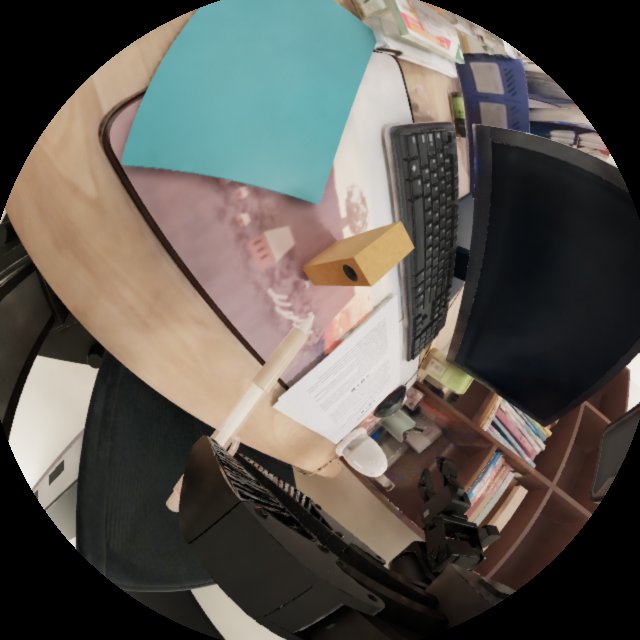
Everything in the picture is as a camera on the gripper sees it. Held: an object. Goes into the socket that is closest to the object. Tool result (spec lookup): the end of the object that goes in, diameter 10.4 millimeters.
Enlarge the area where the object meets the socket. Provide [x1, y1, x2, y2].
[250, 240, 380, 370]
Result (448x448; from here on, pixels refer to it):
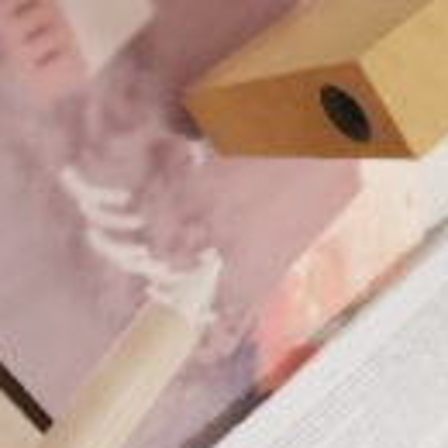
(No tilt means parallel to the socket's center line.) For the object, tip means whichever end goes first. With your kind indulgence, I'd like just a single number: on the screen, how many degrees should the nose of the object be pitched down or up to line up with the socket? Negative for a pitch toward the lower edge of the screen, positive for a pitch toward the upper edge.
-11°
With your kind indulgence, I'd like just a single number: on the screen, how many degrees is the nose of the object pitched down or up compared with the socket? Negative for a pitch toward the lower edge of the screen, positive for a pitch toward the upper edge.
+11°
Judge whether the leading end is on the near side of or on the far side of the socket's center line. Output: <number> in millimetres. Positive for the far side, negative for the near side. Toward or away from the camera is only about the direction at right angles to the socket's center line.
1.0
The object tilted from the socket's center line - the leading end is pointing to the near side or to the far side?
far side
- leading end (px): (218, 261)
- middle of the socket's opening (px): (345, 114)
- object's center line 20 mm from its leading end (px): (150, 350)
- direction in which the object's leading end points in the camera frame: [0.52, -0.72, 0.47]
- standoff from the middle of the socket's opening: 35.2 mm
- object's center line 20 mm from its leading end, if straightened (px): (128, 338)
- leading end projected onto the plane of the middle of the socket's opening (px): (362, 138)
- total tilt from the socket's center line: 19°
